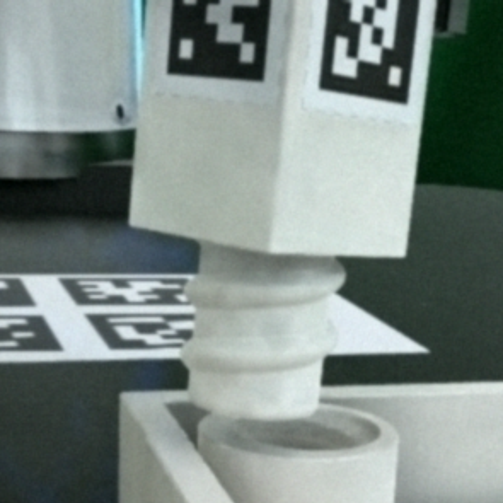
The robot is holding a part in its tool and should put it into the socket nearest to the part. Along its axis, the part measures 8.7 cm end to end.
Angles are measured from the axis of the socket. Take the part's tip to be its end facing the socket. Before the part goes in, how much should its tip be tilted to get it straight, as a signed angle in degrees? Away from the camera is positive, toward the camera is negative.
+5°
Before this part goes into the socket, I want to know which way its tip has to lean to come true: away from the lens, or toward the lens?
Away from the lens
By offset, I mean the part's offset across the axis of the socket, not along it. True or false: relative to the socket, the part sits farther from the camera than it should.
False
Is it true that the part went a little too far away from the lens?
No
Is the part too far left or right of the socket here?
left
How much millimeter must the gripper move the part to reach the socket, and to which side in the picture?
8.8 mm to the right
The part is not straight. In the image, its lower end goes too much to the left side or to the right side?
left
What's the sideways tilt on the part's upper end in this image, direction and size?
Right, 3°
